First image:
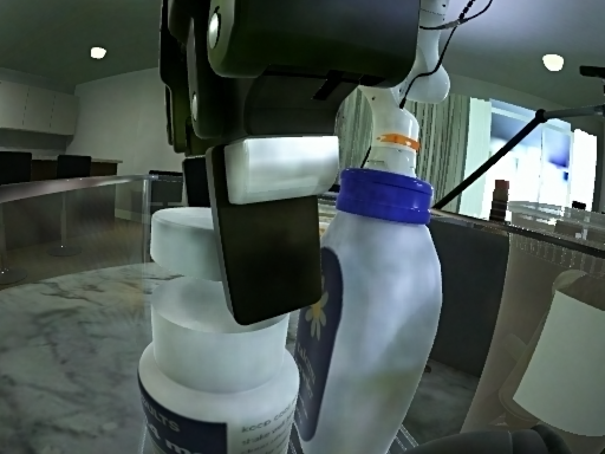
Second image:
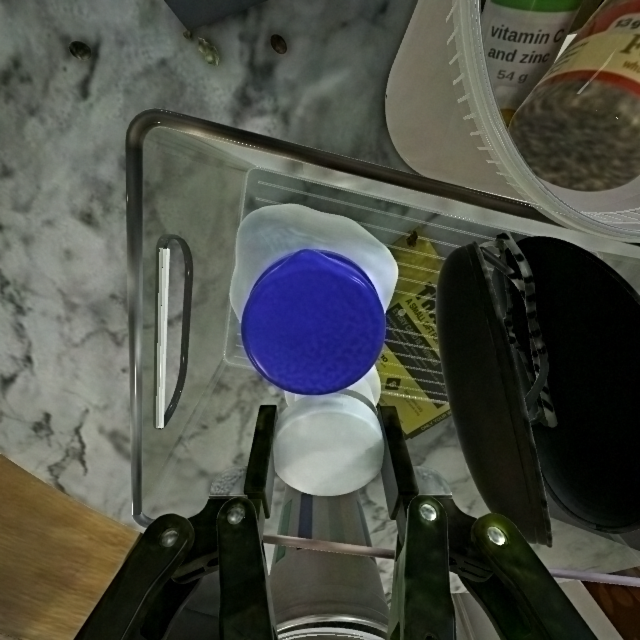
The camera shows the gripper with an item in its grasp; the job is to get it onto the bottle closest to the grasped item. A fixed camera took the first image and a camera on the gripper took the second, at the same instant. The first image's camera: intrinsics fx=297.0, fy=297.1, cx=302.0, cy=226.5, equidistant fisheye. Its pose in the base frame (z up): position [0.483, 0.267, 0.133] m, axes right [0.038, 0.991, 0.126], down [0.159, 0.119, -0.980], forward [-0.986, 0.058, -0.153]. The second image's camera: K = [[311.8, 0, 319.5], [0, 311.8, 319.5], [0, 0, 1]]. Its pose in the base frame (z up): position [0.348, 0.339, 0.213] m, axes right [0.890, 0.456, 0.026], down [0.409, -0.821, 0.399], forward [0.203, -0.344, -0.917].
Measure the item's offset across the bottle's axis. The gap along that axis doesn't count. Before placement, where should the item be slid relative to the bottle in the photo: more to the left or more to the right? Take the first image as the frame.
It should be slid more to the left.

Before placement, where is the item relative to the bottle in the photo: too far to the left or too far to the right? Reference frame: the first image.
It's too far to the right.

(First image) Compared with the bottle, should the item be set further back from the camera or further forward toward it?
Further forward

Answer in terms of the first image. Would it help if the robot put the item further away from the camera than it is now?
No
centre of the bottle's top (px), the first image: (220, 297)
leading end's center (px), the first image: (229, 256)
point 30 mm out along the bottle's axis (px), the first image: (228, 193)
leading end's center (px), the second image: (327, 436)
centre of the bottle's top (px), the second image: (335, 423)
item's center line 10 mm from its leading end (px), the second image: (328, 454)
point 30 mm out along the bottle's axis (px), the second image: (341, 478)
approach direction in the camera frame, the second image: [-0.03, -0.40, 0.92]
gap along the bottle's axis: 11 mm
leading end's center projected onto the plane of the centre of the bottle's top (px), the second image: (326, 418)
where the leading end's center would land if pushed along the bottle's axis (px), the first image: (227, 291)
